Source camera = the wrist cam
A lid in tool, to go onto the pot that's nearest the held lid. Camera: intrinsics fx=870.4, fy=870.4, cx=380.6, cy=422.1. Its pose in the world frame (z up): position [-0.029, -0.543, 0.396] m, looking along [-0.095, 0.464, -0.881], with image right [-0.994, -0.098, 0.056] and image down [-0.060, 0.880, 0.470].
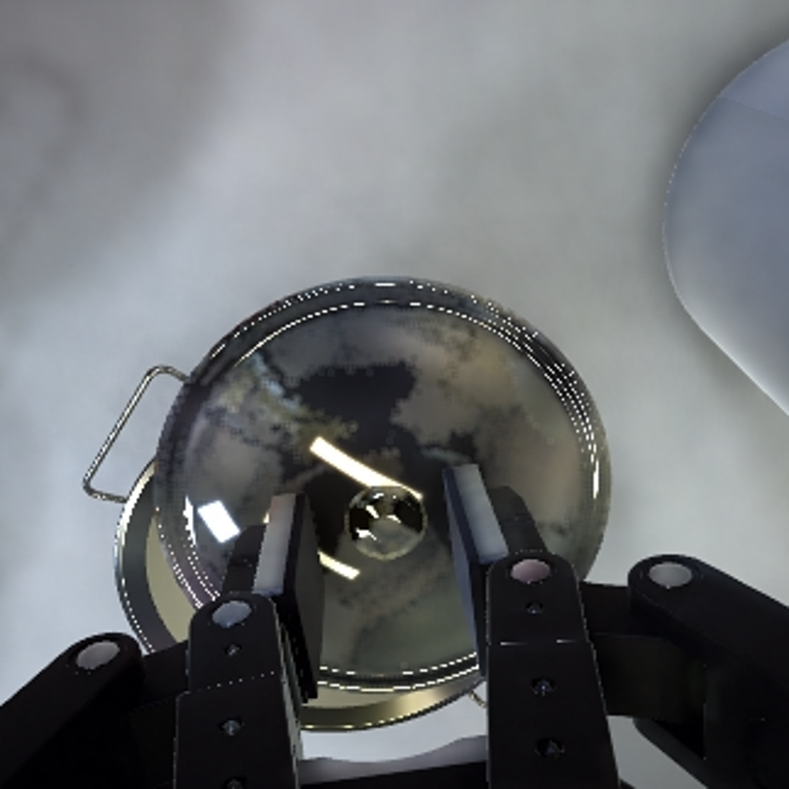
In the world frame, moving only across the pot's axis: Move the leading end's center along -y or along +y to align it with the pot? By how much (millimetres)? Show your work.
Move right ≈ -10.9 mm, along [-0.99, -0.13, 0.00]
Move farther from the camera ≈ 26.4 mm, along [-0.13, 0.99, 0.00]
y: -10.9 × -0.13 + 26.4 × 0.99 = 27.6 mm
Answer: 27.6 mm +y
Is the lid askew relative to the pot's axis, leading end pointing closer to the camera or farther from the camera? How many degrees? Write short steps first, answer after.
If it were straight, the lid would be seen about 33° from end-on
It's seen about 26° from end-on
Its rear end leans 33 - 26 = 7° closer to the camera, so its leading end points farther from the camera
Answer: 7 deg farther
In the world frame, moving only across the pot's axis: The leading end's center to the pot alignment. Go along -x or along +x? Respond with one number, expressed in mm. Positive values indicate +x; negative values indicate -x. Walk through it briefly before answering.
Move right ≈ -10.9 mm, along [-0.99, -0.13, 0.00]
Move farther from the camera ≈ 26.4 mm, along [-0.13, 0.99, 0.00]
x: -10.9 × -0.99 + 26.4 × -0.13 = 7.4 mm
Answer: 7.4
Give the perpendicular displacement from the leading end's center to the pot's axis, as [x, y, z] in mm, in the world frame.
[7.3, 27.6, 0.0]
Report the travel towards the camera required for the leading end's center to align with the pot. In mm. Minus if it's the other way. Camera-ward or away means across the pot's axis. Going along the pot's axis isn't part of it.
-26.4
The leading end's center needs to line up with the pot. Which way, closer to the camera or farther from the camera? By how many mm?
26.4 mm farther
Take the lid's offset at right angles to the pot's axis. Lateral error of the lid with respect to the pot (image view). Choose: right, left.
Right
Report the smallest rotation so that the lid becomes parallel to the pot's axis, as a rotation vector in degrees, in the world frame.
[-8, -2, 0]
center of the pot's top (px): x=336, y=575
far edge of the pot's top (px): x=348, y=731
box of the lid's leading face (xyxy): [154, 275, 607, 689]
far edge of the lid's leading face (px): x=392, y=689
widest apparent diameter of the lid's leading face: 456 px
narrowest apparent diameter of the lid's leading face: 411 px
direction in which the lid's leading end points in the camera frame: [-0.04, -0.35, 0.94]
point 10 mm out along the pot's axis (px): x=337, y=603
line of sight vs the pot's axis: 38 deg
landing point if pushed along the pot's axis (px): x=380, y=472
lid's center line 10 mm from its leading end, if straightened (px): x=387, y=530
